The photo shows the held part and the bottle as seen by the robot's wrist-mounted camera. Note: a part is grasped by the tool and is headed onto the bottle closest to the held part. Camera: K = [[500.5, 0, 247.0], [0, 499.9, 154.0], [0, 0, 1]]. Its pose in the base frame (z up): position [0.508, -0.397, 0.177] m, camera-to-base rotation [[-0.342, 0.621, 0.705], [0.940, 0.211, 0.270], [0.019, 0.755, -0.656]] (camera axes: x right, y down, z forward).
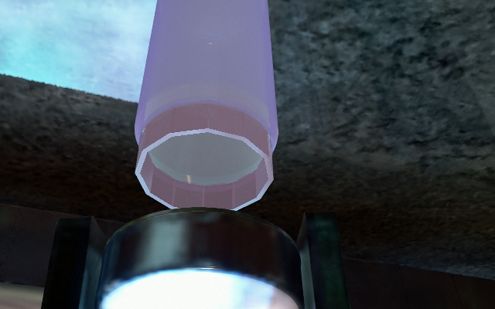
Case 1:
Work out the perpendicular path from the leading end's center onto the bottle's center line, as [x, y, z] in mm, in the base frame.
[6.7, 1.3, 0.0]
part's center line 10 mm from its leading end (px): (201, 302)
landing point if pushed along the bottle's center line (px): (207, 160)
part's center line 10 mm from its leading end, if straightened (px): (201, 302)
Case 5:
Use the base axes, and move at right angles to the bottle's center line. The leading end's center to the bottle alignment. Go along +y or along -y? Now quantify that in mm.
+y, 1 mm
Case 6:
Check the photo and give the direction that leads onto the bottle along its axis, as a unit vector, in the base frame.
[0.00, 0.00, -1.00]
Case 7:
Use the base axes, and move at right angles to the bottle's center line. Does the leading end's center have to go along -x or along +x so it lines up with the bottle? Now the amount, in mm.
+x, 7 mm
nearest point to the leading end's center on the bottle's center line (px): (200, 275)
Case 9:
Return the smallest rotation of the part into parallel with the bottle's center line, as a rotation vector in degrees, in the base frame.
[0, 0, 0]
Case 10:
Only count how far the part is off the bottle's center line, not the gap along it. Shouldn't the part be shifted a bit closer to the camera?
No
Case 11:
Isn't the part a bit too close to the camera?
Yes
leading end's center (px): (203, 261)
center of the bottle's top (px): (205, 176)
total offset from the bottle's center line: 7 mm
